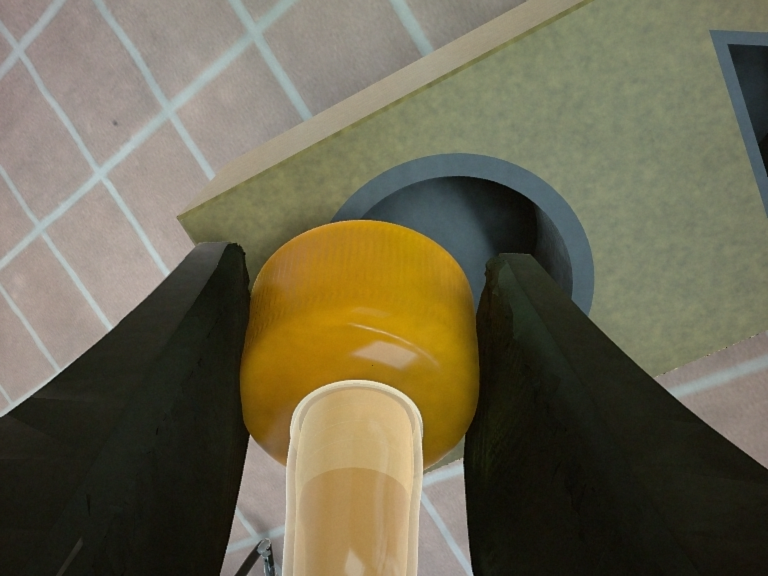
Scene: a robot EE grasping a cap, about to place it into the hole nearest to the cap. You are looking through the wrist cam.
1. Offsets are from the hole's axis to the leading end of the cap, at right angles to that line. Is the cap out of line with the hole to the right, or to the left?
left
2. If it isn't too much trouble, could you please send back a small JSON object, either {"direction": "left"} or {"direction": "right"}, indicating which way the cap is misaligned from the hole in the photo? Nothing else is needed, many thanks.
{"direction": "left"}
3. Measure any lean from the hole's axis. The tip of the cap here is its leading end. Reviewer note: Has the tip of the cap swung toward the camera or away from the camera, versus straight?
The tip has swung 12° toward the camera.
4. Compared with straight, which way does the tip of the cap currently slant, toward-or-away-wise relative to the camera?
Toward the camera
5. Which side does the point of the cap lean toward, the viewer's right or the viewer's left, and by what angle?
The viewer's right, 2°
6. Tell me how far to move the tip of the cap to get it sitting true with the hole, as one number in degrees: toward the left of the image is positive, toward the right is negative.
2°
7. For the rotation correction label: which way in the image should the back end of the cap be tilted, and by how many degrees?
Right, 2°
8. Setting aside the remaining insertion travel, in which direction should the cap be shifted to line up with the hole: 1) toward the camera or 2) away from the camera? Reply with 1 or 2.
2
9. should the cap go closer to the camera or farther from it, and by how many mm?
farther from the camera, 1.3 mm
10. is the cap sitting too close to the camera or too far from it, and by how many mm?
too close to the camera, 1.3 mm
